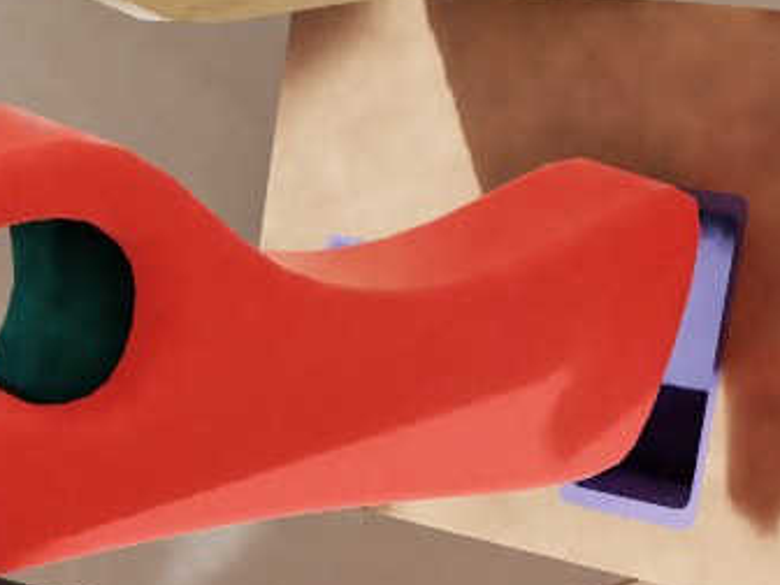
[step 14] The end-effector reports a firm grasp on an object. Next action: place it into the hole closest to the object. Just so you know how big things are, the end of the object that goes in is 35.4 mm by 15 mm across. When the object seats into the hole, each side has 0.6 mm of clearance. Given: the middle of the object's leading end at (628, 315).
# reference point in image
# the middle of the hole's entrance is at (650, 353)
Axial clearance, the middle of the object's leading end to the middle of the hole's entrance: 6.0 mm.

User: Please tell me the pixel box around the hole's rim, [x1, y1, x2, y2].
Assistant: [567, 197, 739, 512]
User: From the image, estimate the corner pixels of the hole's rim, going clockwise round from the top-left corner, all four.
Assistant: (613, 197), (739, 215), (688, 512), (567, 484)
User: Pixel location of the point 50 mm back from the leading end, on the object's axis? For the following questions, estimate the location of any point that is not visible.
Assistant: (399, 330)
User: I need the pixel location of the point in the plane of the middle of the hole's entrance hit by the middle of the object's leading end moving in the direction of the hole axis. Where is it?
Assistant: (646, 314)
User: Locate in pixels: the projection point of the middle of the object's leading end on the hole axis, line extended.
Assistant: (632, 355)
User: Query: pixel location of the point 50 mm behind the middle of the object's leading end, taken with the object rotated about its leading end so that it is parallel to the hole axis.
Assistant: (435, 322)
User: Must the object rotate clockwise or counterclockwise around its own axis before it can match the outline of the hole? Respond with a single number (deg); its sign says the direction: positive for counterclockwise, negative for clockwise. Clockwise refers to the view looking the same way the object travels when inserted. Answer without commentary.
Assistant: 8
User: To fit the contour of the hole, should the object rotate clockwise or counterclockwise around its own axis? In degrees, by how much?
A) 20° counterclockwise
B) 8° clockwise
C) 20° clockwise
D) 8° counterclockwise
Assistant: D
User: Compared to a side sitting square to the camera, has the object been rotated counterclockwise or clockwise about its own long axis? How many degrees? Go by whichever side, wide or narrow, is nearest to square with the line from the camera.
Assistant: Clockwise, 22°
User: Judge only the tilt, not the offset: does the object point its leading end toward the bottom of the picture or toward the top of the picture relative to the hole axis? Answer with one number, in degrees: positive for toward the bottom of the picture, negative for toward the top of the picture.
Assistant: -1
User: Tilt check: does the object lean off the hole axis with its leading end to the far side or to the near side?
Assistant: Near side
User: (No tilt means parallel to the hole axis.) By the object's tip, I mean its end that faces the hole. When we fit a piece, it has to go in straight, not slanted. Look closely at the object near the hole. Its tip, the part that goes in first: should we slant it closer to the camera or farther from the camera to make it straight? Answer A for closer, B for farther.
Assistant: B
